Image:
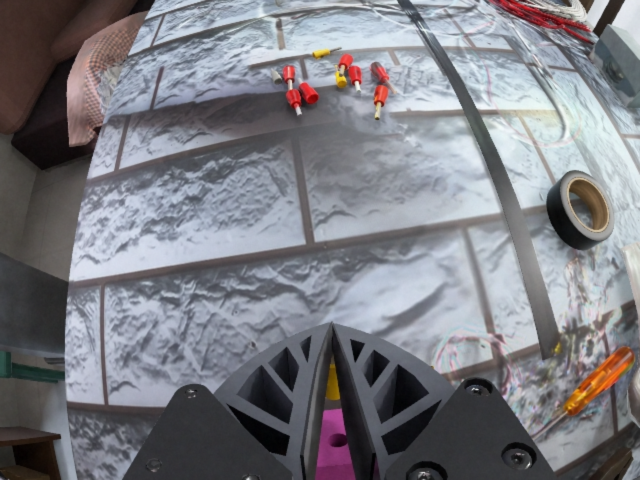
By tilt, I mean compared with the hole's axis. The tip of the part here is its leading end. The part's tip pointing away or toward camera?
away
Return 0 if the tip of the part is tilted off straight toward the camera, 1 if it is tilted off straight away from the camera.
1
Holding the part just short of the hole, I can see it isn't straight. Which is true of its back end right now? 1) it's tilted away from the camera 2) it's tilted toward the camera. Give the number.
2
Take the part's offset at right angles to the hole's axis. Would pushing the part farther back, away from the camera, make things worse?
Yes
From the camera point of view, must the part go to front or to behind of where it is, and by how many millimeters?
To front, 4.5 mm
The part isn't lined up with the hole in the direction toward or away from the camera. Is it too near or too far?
Too far
